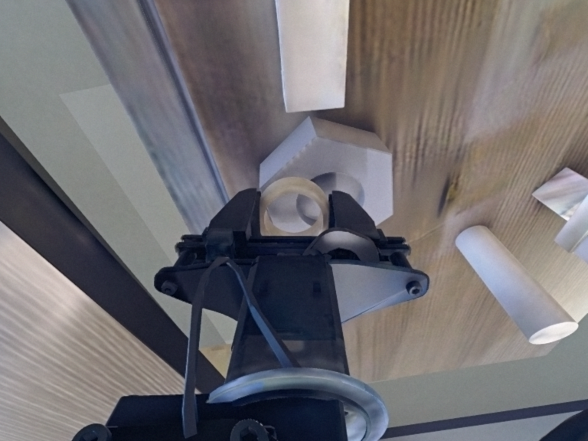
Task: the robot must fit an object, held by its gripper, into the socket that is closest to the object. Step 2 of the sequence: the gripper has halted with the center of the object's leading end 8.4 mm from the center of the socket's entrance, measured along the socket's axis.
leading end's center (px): (293, 208)
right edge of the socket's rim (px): (364, 194)
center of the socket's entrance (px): (330, 202)
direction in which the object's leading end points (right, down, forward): [0.00, -0.47, 0.88]
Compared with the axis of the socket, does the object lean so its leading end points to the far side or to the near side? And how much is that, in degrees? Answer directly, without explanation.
far side, 12 degrees
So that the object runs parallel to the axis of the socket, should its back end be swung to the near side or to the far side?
far side
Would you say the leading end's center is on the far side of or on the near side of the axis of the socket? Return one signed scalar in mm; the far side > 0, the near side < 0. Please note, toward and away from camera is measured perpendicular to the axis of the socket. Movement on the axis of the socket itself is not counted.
-8
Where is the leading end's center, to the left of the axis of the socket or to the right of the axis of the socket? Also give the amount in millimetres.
left, 23 mm
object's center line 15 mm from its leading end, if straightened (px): (295, 225)
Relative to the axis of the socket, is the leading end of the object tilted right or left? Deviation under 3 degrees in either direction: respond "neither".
neither
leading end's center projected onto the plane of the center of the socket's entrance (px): (292, 200)
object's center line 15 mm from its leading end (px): (293, 220)
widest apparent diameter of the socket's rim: 70 px
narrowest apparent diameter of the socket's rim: 55 px
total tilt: 12 degrees
